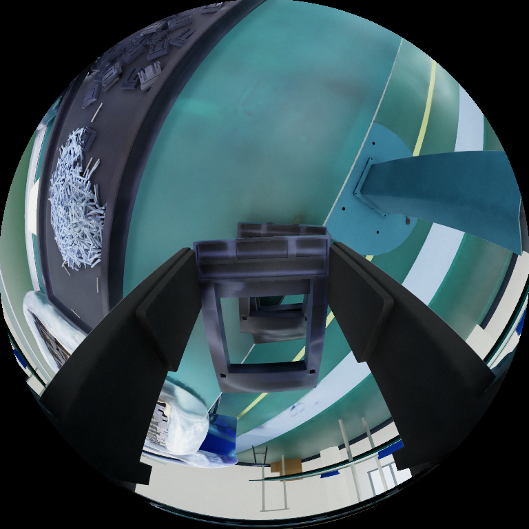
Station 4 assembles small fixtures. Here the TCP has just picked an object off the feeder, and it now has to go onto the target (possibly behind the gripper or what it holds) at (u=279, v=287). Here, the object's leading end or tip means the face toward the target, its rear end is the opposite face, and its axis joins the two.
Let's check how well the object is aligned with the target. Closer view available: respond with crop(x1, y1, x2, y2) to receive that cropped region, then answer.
crop(160, 170, 470, 480)
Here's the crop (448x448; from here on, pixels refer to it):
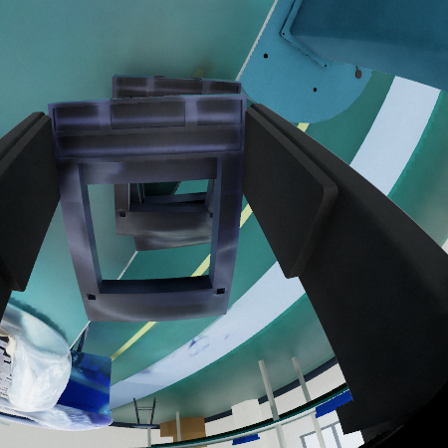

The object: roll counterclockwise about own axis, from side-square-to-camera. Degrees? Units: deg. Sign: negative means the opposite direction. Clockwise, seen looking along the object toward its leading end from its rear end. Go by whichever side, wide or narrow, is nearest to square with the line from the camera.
0

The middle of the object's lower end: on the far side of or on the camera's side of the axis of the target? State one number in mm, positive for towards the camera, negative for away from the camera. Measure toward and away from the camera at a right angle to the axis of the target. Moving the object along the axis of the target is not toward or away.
1.3

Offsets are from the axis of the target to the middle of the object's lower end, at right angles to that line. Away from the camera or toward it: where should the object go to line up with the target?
Away from it

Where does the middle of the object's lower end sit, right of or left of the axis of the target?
Left

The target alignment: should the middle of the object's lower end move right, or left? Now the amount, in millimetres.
9.3 mm right

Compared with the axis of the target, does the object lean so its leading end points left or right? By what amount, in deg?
1 degree left

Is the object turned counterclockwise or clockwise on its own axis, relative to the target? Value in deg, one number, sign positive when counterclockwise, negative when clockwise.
4

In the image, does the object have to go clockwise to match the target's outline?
Yes.

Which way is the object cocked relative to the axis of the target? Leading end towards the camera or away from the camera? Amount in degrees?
9 degrees away

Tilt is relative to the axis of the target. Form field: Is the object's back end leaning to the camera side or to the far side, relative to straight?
The back end leans 9° to the camera side.
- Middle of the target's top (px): [172, 169]
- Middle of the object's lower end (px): [152, 224]
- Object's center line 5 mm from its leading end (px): [153, 232]
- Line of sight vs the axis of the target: 29 degrees
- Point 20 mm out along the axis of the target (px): [176, 194]
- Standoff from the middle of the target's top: 37.6 mm
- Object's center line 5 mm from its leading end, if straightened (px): [153, 234]
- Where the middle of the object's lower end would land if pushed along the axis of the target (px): [151, 169]
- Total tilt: 10 degrees
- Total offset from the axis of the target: 9.4 mm
